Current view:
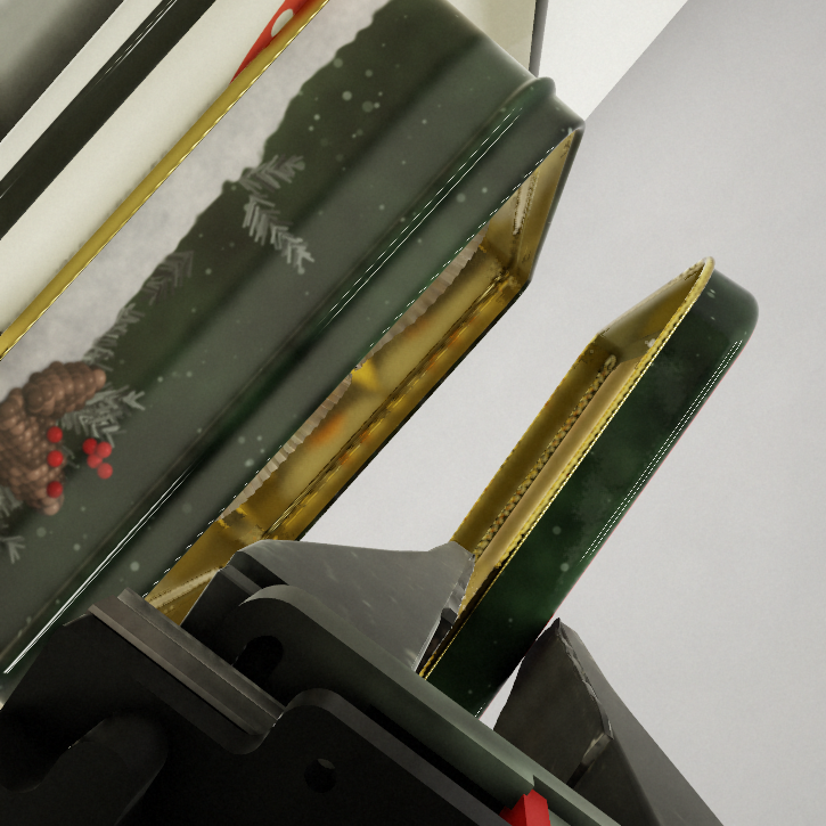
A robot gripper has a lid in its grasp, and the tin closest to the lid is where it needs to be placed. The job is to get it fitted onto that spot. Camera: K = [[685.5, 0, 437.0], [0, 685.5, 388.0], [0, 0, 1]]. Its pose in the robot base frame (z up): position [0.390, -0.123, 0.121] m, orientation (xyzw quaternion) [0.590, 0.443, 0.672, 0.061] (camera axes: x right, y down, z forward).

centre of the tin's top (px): (370, 427)
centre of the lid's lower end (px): (477, 525)
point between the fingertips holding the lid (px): (481, 635)
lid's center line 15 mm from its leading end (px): (516, 552)
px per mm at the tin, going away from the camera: 0.4
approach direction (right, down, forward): [-0.74, -0.67, 0.09]
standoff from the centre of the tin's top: 46.2 mm
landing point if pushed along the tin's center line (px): (373, 429)
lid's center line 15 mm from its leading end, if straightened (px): (512, 557)

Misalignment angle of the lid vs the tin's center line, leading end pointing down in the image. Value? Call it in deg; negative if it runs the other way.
7

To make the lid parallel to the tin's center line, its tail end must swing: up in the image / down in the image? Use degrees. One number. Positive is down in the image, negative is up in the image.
7

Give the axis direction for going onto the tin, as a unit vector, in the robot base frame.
[0.00, 0.00, -1.00]

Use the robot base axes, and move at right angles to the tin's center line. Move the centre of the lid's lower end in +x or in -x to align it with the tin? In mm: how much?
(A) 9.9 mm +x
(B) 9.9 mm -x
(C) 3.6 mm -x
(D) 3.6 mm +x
B

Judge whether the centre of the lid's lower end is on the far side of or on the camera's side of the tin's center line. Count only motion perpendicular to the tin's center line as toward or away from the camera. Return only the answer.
far side

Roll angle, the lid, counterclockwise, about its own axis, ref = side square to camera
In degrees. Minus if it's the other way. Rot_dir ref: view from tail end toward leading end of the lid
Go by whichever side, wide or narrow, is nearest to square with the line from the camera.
9

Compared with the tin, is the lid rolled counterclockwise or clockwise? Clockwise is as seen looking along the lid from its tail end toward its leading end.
counterclockwise

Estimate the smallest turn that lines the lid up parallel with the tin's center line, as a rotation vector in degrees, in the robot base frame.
[6, 3, 0]
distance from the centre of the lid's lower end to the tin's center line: 11.0 mm
